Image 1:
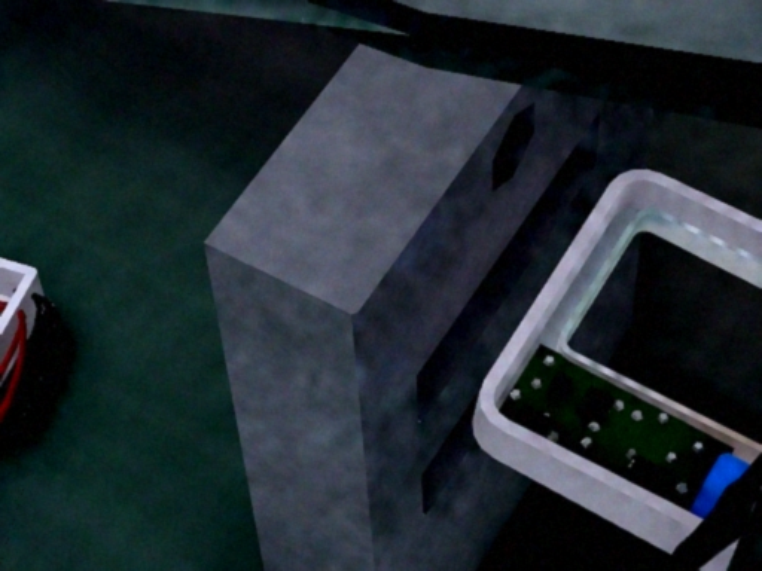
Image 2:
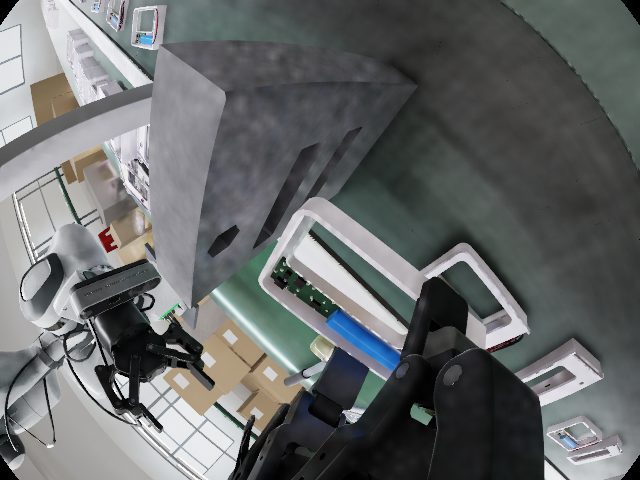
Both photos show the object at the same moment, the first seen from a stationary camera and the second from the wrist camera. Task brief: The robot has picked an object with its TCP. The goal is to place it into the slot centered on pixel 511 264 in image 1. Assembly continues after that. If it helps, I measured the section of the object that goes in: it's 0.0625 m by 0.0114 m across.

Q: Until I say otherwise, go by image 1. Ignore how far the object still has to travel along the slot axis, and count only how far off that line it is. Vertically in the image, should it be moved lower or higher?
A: Higher
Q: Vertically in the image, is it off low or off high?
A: Low
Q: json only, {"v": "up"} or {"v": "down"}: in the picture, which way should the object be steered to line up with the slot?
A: {"v": "up"}
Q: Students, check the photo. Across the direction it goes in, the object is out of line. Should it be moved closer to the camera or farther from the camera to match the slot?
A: Farther
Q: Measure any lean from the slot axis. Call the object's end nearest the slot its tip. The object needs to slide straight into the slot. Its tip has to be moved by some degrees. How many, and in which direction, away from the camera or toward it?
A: 7 degrees, away from the camera.
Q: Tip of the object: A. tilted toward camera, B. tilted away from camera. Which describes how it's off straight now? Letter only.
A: A
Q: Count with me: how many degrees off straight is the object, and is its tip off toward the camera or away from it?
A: 7 degrees, toward the camera.
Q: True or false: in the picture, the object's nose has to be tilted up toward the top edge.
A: False
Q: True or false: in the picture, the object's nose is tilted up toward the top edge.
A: True
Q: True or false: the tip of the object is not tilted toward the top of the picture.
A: False
